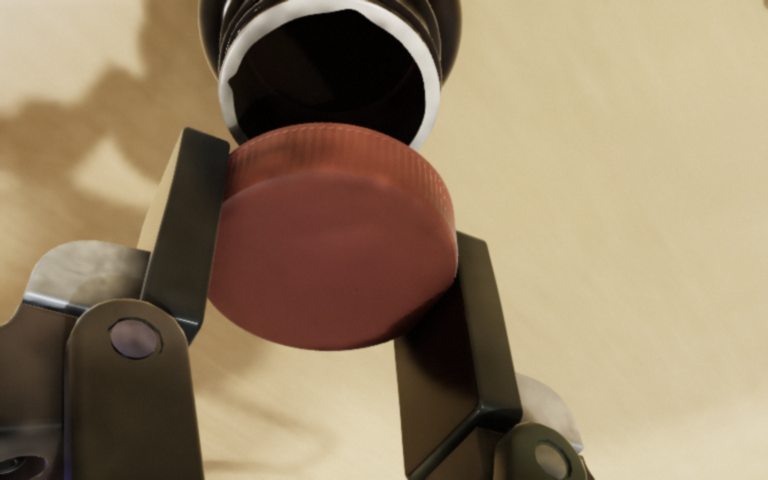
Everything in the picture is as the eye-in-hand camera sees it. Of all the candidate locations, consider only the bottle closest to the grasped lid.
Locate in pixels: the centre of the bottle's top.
[330, 102]
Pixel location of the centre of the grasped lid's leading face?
[328, 224]
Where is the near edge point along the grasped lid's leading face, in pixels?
[330, 121]
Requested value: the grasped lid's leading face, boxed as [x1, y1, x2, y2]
[201, 121, 453, 305]
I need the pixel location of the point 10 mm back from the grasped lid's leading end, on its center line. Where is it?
[326, 268]
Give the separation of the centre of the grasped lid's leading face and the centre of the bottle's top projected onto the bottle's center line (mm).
9.7 mm
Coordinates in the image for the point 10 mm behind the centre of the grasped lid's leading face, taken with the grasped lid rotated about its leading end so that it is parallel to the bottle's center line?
[327, 266]
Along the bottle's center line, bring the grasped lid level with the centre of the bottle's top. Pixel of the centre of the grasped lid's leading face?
[329, 187]
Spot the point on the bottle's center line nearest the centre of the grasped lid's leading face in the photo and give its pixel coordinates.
[329, 137]
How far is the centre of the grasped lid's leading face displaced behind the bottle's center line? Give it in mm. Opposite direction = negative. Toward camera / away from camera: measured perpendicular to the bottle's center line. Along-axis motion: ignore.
+17.2
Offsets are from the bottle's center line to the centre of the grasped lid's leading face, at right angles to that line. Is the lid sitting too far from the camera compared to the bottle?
Yes
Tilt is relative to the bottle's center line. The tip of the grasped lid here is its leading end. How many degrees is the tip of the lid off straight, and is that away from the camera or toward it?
3°, toward the camera
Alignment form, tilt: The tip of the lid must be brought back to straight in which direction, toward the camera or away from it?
The tip must be brought back 3° away from the camera.
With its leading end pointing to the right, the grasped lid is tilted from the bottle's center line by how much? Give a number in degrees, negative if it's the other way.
+1
